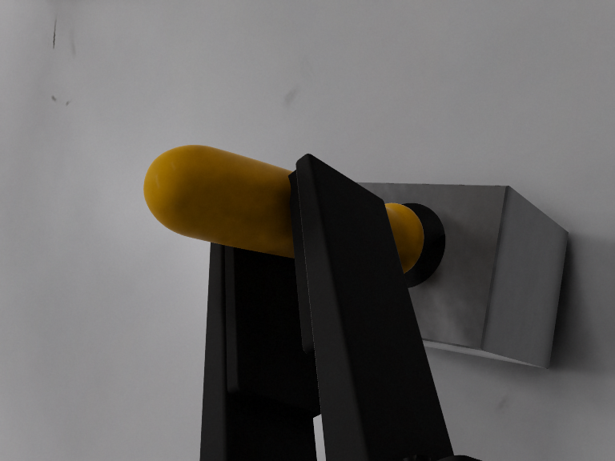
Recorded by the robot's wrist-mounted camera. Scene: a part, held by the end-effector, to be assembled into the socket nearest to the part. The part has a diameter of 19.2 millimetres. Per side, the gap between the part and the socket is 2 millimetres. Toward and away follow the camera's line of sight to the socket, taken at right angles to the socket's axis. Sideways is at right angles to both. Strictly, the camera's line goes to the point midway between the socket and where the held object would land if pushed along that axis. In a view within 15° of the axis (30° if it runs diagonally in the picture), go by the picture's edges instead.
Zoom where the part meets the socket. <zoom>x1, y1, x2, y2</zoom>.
<zoom>170, 60, 480, 370</zoom>
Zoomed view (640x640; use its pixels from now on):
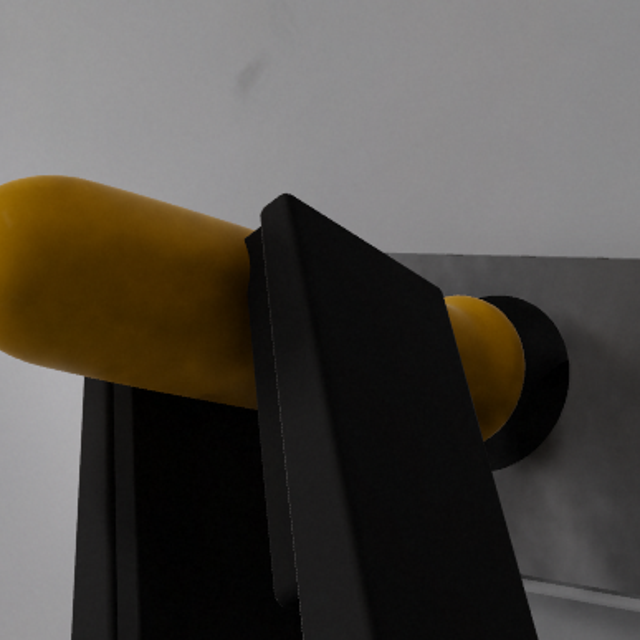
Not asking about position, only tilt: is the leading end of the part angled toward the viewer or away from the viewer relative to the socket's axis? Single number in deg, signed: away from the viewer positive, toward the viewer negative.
-2.0
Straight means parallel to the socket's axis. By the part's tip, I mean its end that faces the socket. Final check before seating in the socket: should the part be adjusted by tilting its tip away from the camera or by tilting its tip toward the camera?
It should be adjusted by tilting its tip 2.0° away from the camera.
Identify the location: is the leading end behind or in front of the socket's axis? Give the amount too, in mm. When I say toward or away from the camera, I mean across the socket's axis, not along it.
Behind, 0.1 mm
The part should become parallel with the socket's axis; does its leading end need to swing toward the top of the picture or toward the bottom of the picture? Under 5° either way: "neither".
Down
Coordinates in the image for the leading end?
[463, 374]
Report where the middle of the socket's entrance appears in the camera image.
[486, 382]
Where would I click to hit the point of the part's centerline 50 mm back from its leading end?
[182, 303]
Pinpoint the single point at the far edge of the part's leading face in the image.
[408, 348]
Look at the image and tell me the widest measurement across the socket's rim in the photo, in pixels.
181 px
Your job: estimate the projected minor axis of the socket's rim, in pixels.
155 px
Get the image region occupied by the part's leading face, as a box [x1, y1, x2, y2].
[402, 299, 529, 450]
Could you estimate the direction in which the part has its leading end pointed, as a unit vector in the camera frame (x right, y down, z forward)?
[0.66, 0.15, 0.74]
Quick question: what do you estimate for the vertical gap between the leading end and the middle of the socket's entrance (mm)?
5.3 mm
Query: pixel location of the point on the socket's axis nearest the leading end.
[465, 373]
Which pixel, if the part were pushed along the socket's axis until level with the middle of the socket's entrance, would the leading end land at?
[484, 384]
